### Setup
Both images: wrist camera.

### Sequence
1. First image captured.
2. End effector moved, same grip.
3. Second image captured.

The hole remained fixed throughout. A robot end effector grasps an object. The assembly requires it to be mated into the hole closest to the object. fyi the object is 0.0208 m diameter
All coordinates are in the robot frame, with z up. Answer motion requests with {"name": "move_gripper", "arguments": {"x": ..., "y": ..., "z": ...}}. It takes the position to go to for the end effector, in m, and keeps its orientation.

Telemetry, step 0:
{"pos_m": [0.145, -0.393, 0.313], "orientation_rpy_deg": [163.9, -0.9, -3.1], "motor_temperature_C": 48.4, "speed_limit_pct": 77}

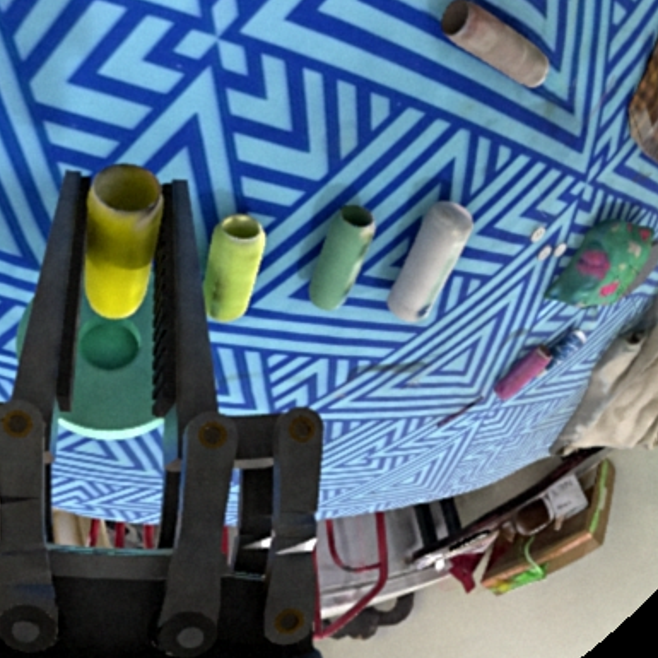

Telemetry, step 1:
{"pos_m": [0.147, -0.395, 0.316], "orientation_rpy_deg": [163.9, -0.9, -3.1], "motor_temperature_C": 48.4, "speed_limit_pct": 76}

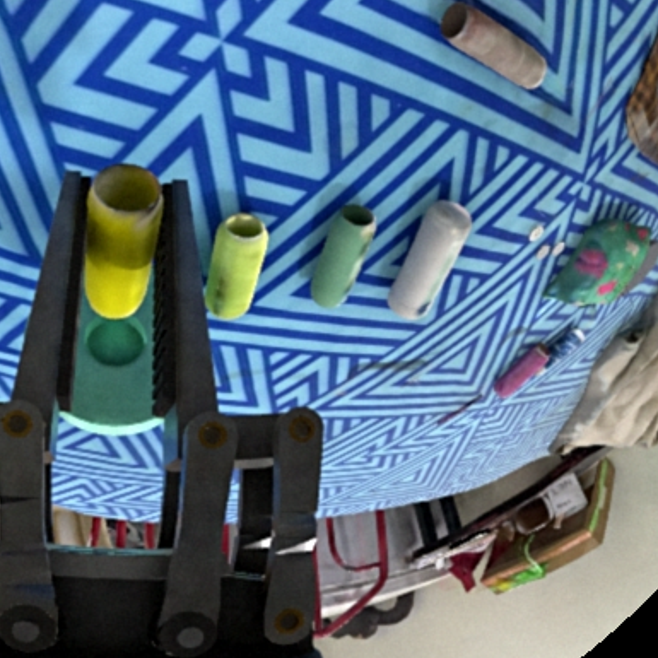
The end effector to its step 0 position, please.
{"name": "move_gripper", "arguments": {"x": 0.145, "y": -0.393, "z": 0.313}}
